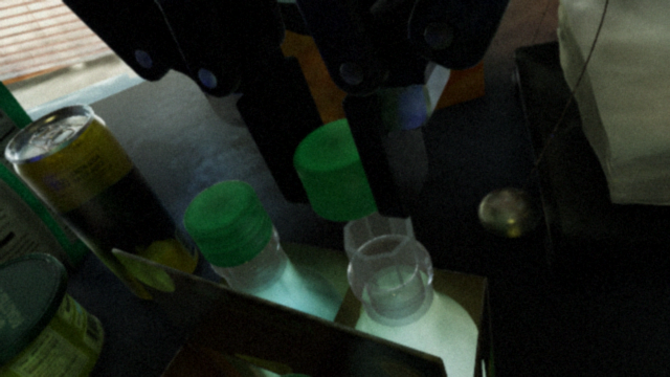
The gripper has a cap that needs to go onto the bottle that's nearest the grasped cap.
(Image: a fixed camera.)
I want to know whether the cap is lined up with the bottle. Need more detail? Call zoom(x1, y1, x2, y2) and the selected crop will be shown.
zoom(220, 100, 440, 320)
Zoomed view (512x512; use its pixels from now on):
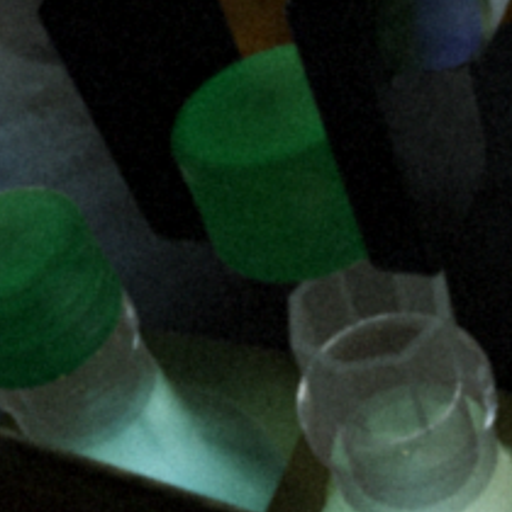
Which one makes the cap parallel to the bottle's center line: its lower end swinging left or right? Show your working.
Lower end at (315, 216)
10 mm back along its center line: (291, 154)
If it were straight, that would be at (295, 156)
The difference has a component of 2.9 px left
At about 8.6 px/mm, that's 2.9 / 8.6 = 0.3 mm
Its upper end leans asin(0.3 / 10) = 2° that way, so its lower end points right
So: left
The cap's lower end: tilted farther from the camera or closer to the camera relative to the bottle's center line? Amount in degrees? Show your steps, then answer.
If it were straight, the cap would be seen about 48° from end-on
It's seen about 51° from end-on
Its upper end leans 51 - 48 = 3° farther from the camera, so its lower end points closer to the camera
So: closer, 3 degrees
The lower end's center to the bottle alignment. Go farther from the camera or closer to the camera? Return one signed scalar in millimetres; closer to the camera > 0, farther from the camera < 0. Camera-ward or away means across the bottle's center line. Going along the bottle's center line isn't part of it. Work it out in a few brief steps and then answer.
Lower end at (315, 216), bottle at (366, 304)
Gap along the axis ≈ 5.8 mm
Pushed straight on, it lands at (326, 248)
Its miss has a component of 65.6 px farther from the camera
Scale that way ≈ 5.87 px/mm
Offset = 65.6 / 5.87 = 11.2 mm
So: 11.2
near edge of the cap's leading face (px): (336, 282)
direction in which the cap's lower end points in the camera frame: [0.31, 0.73, 0.61]
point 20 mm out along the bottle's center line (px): (327, 182)
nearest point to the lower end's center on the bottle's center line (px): (355, 272)
